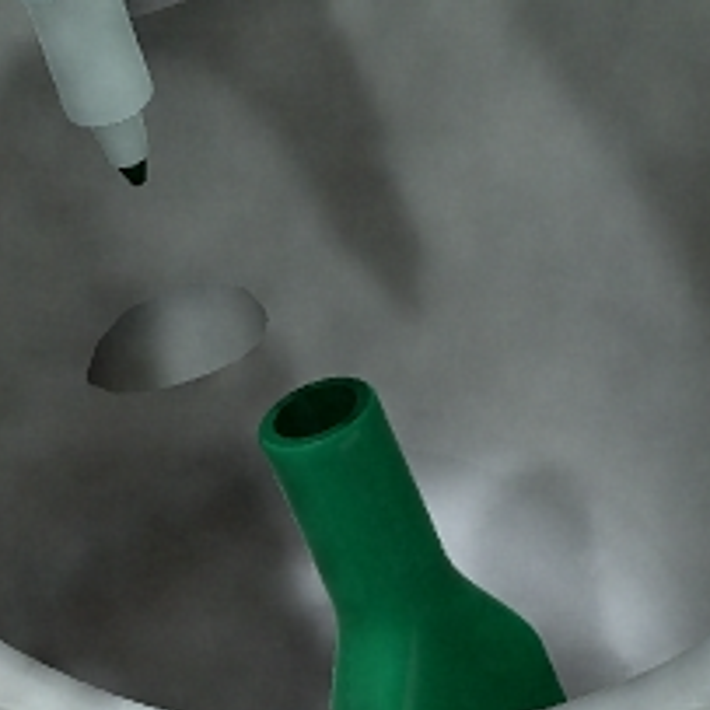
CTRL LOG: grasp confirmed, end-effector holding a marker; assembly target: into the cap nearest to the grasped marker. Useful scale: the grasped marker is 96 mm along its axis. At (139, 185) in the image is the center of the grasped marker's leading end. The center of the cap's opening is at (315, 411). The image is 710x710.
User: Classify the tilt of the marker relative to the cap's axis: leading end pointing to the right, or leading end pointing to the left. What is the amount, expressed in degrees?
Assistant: 4° left

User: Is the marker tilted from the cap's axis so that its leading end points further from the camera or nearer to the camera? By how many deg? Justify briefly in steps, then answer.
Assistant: Leading end at (139, 185)
10 mm back along its center line: (103, 83)
If it were straight, that would be at (92, 78)
The difference has a component of 7.9 px nearer to the camera
At about 5.54 px/mm, that's 7.9 / 5.54 = 1.4 mm
Its back end leans asin(1.4 / 10) = 8° that way, so its leading end points further from the camera
So: 8° further

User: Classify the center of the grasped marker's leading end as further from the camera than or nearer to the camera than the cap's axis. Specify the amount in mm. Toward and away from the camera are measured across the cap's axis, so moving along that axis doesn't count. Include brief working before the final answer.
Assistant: Leading end at (139, 185), cap at (315, 411)
Gap along the axis ≈ 27.0 mm
Pushed straight in, it lands at (264, 461)
Its miss has a component of 25.1 px nearer to the camera
Scale that way ≈ 6.07 px/mm
Offset = 25.1 / 6.07 = 4.1 mm
So: 4.1 mm nearer

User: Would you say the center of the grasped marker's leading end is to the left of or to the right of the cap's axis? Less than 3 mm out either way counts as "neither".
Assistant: left
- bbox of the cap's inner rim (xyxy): [273, 385, 356, 438]
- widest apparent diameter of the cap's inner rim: 89 px
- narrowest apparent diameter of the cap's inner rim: 43 px
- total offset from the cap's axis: 6.8 mm
